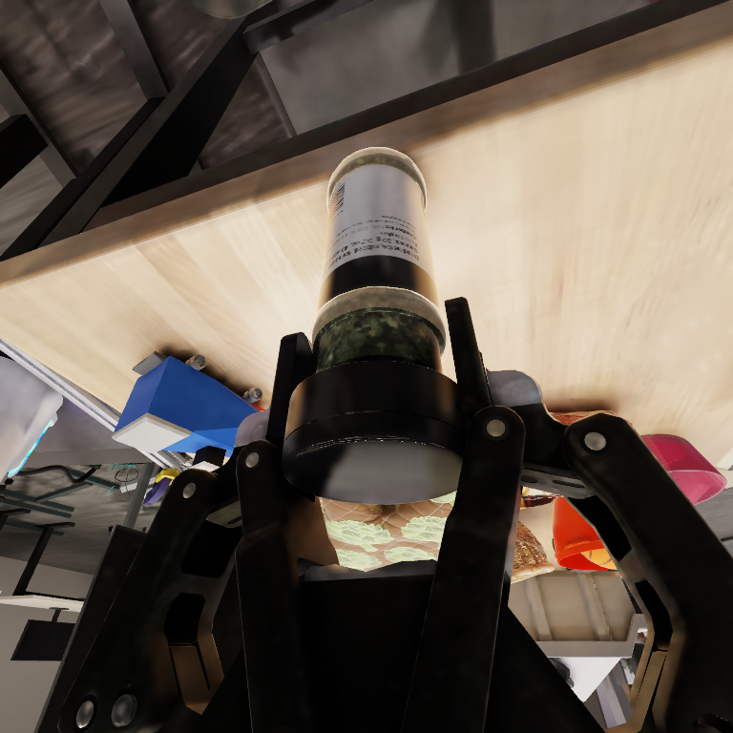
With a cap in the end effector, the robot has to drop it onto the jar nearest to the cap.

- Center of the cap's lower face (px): [378, 410]
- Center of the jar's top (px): [379, 395]
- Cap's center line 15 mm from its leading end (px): [378, 461]
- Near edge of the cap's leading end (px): [377, 359]
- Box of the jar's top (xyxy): [315, 355, 444, 426]
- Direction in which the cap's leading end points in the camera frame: [0.01, -0.82, 0.57]
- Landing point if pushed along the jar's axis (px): [377, 380]
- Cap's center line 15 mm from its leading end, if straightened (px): [378, 460]

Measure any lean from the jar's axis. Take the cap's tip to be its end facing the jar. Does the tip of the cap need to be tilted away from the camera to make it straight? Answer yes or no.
yes

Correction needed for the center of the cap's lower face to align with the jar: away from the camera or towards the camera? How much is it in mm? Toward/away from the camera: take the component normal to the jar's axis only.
Away, 8.5 mm

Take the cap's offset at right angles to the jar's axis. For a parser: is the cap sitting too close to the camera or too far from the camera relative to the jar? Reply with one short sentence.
It is too close to the camera.

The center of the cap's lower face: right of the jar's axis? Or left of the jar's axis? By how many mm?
Left, 0.5 mm
